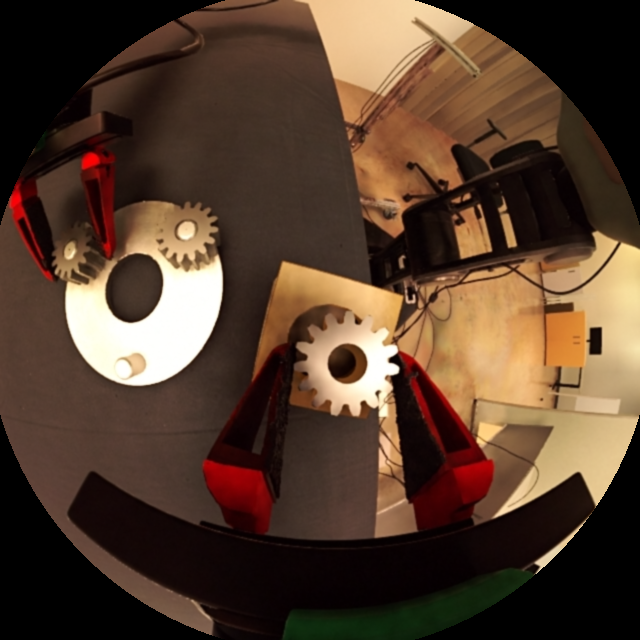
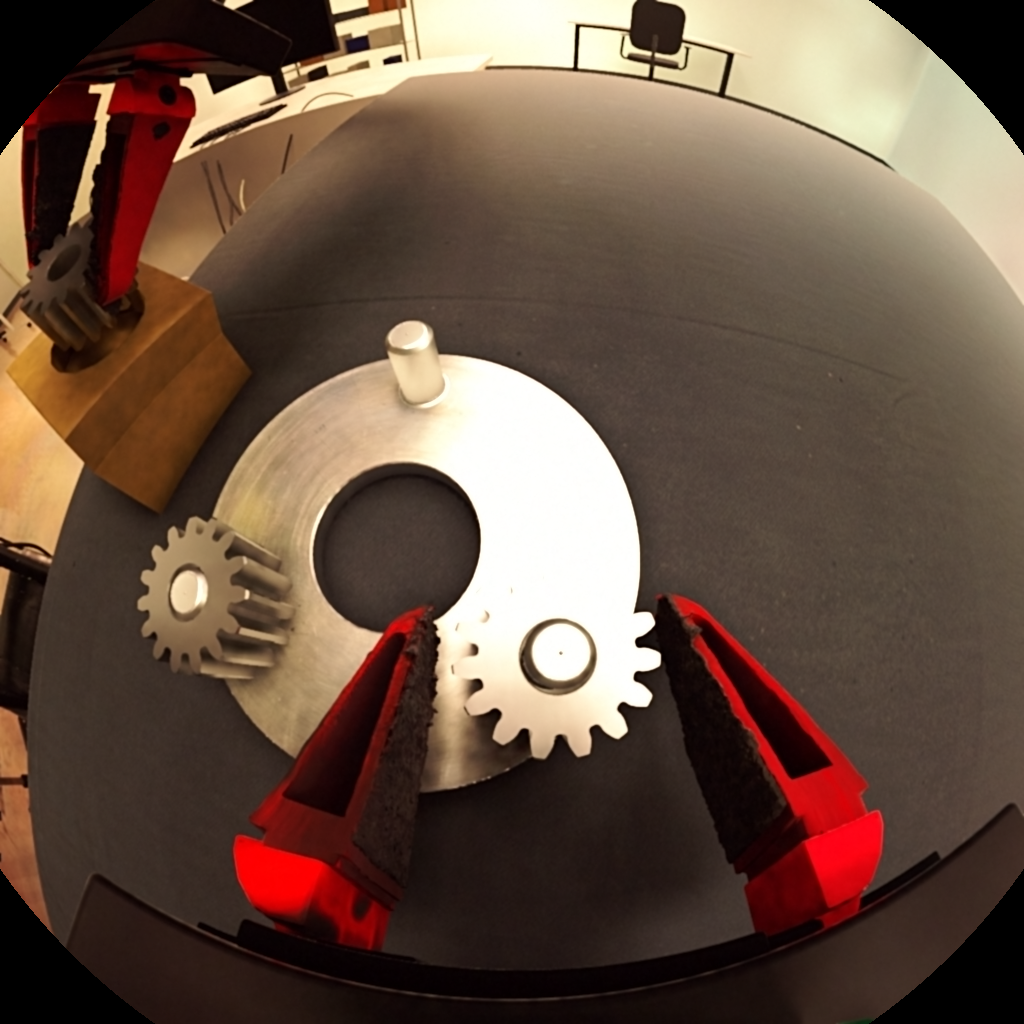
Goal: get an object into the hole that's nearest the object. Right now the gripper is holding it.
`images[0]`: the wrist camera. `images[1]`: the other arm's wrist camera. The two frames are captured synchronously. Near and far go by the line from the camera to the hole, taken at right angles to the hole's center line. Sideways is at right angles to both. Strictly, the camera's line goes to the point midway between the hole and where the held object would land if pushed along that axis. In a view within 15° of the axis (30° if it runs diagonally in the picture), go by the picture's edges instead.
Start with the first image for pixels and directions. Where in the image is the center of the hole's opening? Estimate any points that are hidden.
(328, 347)
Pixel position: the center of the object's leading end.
(340, 363)
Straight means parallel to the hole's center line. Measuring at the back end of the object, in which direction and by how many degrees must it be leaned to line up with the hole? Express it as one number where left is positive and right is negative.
-3°
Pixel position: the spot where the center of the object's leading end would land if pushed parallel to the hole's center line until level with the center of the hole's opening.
(339, 360)
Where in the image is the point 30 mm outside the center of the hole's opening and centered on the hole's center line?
(337, 360)
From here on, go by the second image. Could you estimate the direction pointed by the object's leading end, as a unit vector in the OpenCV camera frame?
[-0.29, 0.17, 0.94]
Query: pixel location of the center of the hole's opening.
(95, 326)
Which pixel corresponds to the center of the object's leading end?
(94, 302)
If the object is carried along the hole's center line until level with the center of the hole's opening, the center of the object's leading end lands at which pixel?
(98, 312)
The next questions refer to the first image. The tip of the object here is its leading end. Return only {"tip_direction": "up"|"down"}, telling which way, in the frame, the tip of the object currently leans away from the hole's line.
{"tip_direction": "down"}
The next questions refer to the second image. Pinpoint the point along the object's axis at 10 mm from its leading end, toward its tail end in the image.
(82, 287)
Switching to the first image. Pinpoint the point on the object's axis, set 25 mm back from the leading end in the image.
(347, 363)
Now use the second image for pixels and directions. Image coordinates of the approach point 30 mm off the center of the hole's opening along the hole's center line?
(66, 264)
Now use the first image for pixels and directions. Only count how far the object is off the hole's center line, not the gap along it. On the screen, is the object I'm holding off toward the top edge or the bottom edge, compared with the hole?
bottom
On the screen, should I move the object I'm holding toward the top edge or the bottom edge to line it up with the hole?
top
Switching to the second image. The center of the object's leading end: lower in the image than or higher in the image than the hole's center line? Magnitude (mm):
Higher, 3.5 mm
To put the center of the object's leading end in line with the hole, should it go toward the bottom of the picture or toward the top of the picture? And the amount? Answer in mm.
Down, 3.5 mm
